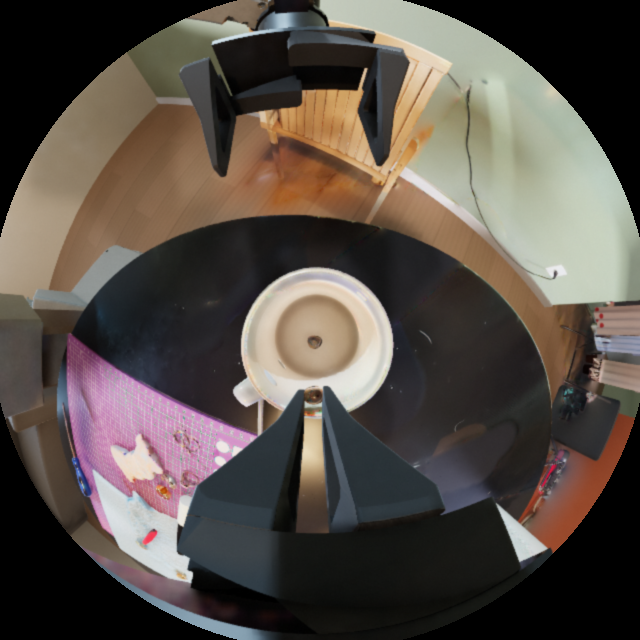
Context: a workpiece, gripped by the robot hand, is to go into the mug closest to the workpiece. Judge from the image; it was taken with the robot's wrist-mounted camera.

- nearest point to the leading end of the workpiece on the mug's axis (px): (315, 348)
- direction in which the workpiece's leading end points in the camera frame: [-0.05, -0.40, 0.91]
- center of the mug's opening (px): (315, 347)

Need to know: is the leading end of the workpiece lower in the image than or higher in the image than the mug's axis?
lower

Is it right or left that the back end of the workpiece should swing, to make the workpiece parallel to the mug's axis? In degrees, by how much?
Can't tell exactly from this view: probably between 21° left and 31° right. I'd look again from closer, or from another side.

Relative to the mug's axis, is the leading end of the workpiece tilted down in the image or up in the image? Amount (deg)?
Hard to tell from this view: probably between 62° up and 9° up. A closer look or another angle would help.
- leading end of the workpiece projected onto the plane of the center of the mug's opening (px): (314, 392)
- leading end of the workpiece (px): (314, 394)
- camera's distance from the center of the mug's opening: 11.2 cm

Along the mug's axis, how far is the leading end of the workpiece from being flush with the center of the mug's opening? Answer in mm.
Can't tell exactly when looking along the axis: probably 0 to 6 mm. A side view would help.
